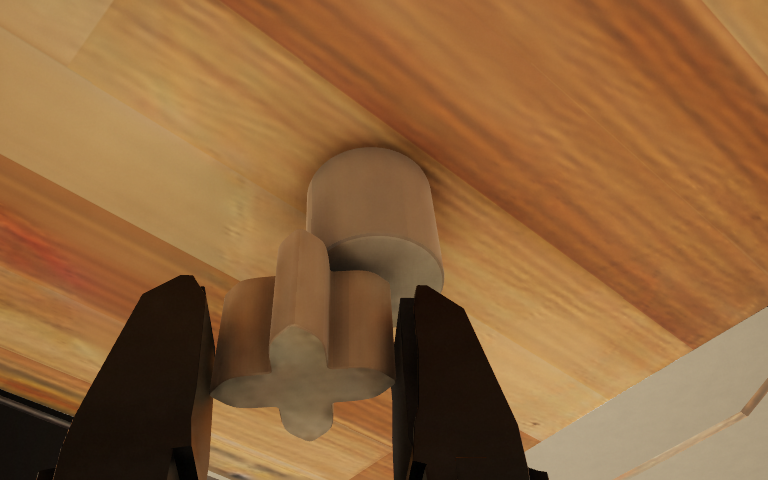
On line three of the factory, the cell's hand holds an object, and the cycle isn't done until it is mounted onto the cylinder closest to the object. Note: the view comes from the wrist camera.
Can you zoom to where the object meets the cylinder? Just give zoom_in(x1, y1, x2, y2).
zoom_in(80, 20, 540, 480)
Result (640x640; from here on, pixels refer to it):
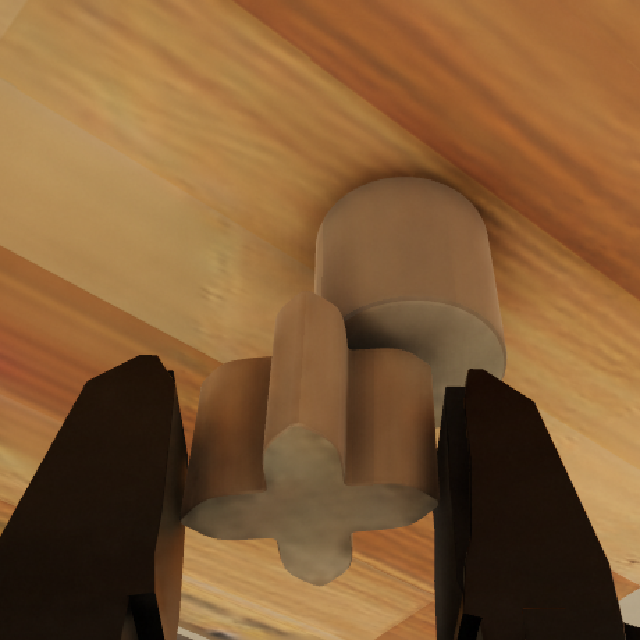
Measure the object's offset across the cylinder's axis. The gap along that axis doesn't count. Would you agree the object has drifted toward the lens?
Yes
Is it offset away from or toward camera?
Toward
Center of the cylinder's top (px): (410, 370)
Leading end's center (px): (316, 376)
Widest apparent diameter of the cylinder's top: 195 px
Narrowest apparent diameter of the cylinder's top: 136 px
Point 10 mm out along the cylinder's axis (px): (414, 421)
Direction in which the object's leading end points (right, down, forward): [-0.04, -0.67, 0.75]
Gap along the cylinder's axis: 2.2 mm
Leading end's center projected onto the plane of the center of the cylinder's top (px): (316, 365)
